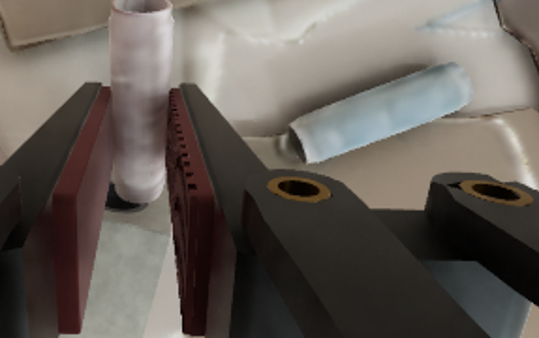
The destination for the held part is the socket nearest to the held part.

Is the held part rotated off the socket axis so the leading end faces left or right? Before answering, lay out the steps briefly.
Leading end at (139, 188)
50 mm back along its center line: (141, 23)
If it were straight, that would be at (180, 16)
The difference has a component of 36.0 px left
At about 4.06 px/mm, that's 36.0 / 4.06 = 8.9 mm
Its tail end leans asin(8.9 / 50) = 10° that way, so its leading end points right
So: right
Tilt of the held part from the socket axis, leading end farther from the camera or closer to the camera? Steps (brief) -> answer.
If it were straight, the held part would be seen about 66° from end-on
It's seen about 50° from end-on
Its tail end leans 66 - 50 = 16° closer to the camera, so its leading end points farther from the camera
So: farther
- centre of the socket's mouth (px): (114, 195)
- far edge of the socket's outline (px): (117, 184)
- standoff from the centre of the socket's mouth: 3.9 mm
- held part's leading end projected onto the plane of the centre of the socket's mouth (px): (136, 199)
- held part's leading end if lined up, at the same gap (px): (117, 183)
